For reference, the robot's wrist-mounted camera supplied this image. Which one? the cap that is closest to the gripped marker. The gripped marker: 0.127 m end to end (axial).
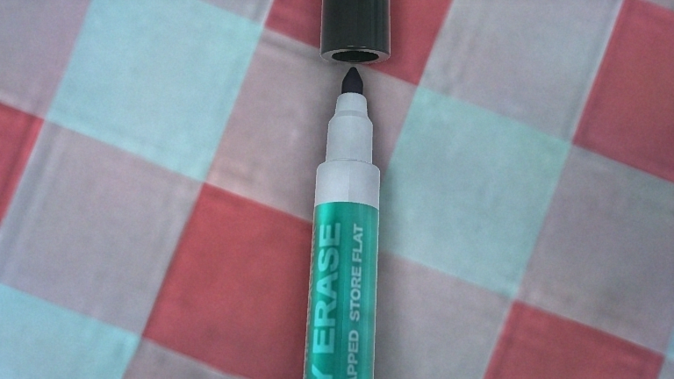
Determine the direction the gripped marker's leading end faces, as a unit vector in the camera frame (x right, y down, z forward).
[0.05, -0.95, 0.30]
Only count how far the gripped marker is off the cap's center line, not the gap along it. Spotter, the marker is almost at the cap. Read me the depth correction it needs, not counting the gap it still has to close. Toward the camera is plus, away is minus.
+7.1 mm
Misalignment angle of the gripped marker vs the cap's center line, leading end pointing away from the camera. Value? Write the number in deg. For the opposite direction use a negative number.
+16
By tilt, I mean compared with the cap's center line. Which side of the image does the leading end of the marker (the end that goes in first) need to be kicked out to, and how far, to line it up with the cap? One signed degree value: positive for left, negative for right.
2°
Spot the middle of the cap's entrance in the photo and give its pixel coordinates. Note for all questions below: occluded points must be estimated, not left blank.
[355, 56]
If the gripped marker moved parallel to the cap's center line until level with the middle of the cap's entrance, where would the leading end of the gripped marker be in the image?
[353, 63]
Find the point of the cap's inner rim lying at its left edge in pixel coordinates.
[331, 56]
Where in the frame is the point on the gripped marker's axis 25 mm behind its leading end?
[348, 164]
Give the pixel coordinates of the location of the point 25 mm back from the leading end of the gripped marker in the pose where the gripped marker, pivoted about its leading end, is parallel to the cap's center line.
[351, 170]
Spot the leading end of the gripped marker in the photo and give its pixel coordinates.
[353, 67]
